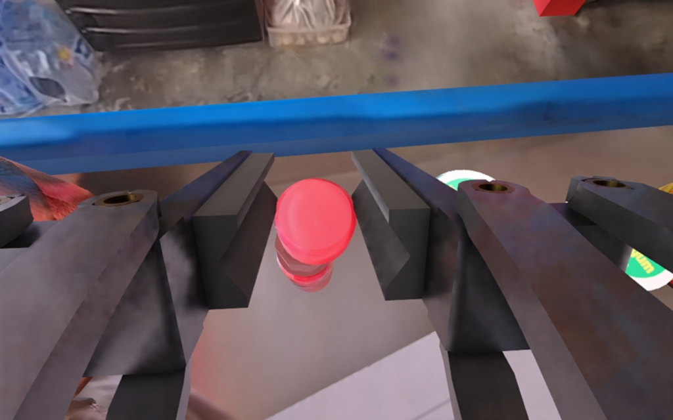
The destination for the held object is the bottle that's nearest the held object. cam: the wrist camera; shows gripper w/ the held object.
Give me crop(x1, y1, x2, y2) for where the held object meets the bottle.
crop(230, 150, 390, 310)
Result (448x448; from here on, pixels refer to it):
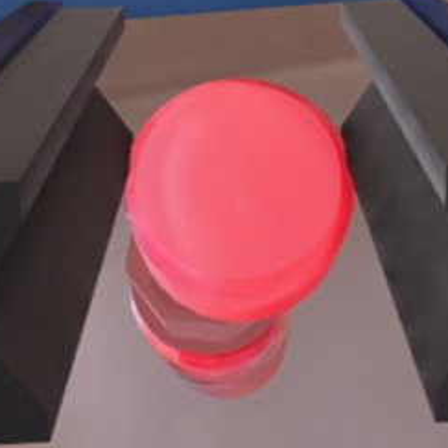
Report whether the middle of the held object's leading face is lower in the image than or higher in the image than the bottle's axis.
Higher
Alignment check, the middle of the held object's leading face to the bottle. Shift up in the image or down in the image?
Down
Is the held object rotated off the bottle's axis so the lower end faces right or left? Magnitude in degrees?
1.0° left
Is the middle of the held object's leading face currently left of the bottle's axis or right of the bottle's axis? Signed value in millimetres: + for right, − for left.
6
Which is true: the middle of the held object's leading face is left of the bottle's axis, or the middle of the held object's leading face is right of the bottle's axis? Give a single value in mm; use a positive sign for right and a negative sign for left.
6
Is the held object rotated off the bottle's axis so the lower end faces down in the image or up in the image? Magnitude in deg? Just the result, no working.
0.4° up
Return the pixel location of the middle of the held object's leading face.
[240, 219]
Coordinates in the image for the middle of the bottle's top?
[203, 248]
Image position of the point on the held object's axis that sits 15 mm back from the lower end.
[239, 188]
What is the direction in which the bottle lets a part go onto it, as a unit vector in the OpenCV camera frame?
[-0.03, 0.33, 0.94]
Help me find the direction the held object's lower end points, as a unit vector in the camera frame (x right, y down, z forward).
[-0.05, 0.32, 0.95]
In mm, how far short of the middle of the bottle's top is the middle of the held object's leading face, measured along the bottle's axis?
Can't tell exactly when looking along the axis: probably 6 to 21 mm. A look from the side would settle it.
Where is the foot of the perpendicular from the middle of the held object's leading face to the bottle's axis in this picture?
[199, 233]
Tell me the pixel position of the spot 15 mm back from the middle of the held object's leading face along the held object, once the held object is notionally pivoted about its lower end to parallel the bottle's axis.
[237, 187]
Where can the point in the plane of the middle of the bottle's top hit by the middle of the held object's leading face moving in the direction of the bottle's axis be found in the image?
[242, 235]
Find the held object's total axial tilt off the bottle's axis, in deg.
1.1
